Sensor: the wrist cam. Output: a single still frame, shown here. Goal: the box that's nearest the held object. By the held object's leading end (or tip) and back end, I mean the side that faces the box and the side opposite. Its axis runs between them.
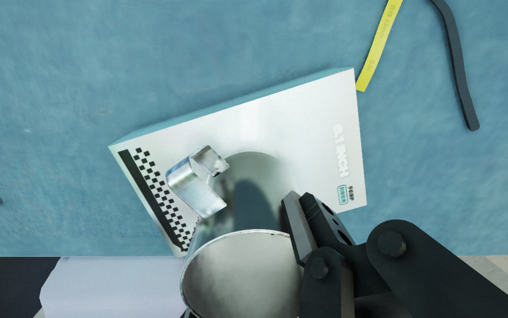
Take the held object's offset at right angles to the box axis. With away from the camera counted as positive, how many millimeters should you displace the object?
-6.8 mm
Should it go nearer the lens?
Yes
